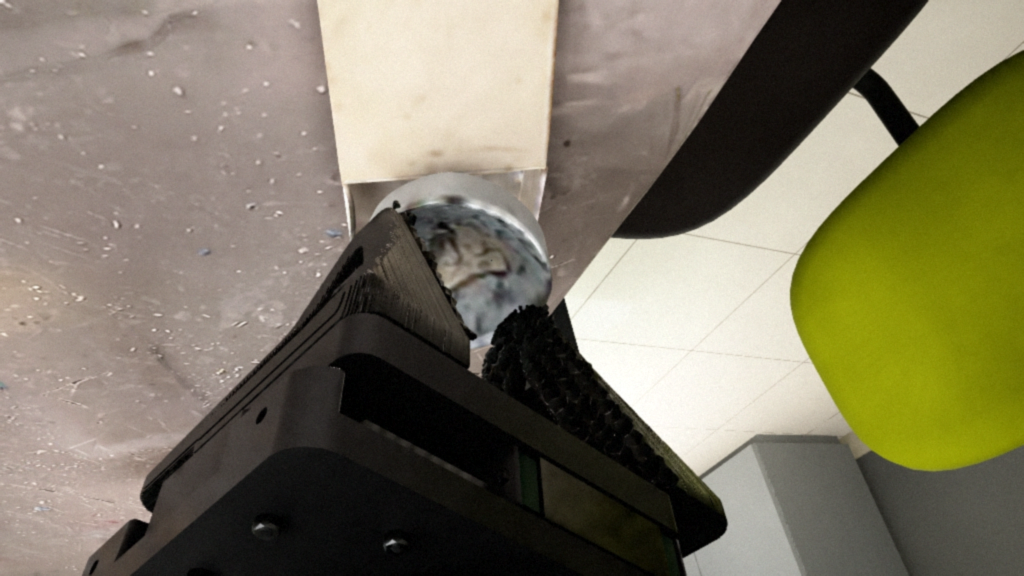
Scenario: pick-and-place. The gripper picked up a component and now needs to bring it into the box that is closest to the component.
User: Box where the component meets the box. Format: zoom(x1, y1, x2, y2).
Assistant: zoom(270, 0, 700, 430)
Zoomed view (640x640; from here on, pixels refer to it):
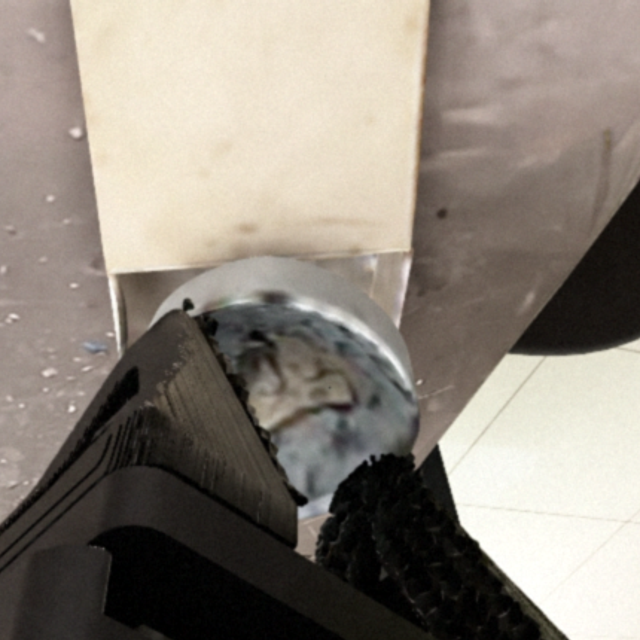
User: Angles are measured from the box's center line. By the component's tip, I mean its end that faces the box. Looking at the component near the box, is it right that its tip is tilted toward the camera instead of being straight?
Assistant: No
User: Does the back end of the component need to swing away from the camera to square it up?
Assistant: Yes
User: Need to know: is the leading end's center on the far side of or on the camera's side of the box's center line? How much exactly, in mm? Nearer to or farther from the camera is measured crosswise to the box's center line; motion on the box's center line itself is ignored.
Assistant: camera's side, 8 mm
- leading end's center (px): (283, 367)
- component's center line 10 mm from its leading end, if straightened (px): (291, 412)
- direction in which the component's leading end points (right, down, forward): [0.04, -0.71, 0.71]
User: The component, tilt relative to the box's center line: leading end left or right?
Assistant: right
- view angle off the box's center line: 51°
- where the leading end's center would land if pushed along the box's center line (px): (275, 324)
